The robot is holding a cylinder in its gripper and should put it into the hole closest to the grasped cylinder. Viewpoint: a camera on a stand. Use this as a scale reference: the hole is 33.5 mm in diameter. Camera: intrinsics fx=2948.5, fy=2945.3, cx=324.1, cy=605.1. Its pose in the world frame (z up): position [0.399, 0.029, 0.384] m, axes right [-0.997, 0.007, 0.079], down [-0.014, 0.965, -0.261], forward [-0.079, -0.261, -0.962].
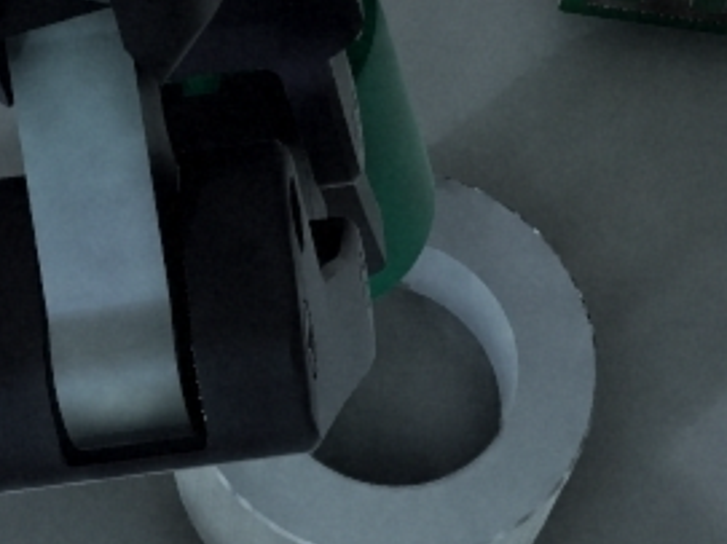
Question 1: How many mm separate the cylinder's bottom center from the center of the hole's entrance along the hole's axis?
21 mm
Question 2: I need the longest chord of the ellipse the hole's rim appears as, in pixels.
261 px
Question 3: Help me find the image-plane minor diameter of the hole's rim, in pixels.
243 px
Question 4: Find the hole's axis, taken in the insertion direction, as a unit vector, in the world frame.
[0.00, 0.00, -1.00]
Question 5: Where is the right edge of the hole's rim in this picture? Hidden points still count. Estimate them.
[517, 392]
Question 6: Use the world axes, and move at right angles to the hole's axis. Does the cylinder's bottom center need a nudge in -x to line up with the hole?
yes
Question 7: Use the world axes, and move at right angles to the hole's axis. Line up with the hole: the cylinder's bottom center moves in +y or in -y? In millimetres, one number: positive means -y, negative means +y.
-12
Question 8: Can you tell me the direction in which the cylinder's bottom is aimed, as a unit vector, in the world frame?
[-0.23, -0.06, -0.97]
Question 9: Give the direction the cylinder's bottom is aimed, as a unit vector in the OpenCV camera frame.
[0.15, 0.20, 0.97]
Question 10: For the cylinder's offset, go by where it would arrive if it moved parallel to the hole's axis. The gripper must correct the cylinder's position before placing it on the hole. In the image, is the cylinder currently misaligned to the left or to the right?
To the left
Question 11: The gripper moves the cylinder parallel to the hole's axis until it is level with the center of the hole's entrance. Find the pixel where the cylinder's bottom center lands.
[306, 268]
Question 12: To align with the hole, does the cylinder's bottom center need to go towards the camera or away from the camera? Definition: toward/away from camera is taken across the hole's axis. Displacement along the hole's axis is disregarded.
towards
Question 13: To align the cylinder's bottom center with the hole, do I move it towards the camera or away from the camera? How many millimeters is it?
towards, 10 mm
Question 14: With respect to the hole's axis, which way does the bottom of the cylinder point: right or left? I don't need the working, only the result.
right
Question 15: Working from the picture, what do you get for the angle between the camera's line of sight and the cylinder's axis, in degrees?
21°
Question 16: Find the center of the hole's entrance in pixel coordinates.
[389, 360]
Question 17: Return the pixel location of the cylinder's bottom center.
[319, 203]
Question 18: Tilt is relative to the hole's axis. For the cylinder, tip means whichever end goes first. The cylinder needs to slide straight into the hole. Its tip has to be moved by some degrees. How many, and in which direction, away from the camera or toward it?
6 degrees, toward the camera.
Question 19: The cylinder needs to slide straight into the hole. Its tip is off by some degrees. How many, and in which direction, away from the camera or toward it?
6 degrees, away from the camera.
